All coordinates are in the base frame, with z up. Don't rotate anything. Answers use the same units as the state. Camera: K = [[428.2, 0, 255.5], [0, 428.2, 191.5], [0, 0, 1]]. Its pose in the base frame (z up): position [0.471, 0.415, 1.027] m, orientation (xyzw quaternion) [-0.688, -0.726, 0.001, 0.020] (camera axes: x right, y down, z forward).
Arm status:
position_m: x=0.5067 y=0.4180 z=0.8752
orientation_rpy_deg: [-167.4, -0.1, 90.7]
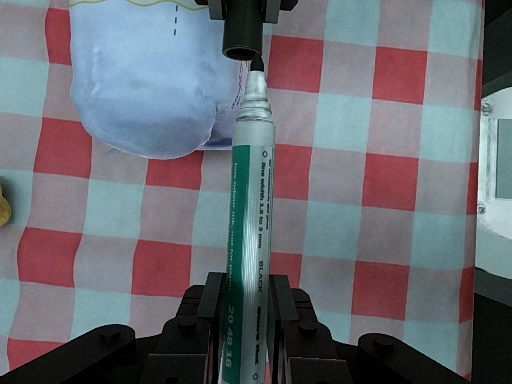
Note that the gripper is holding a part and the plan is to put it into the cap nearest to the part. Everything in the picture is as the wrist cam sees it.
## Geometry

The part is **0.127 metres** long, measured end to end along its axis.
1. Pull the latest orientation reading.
[-167.4, -0.1, 90.7]
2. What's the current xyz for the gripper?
x=0.5067 y=0.4180 z=0.8752
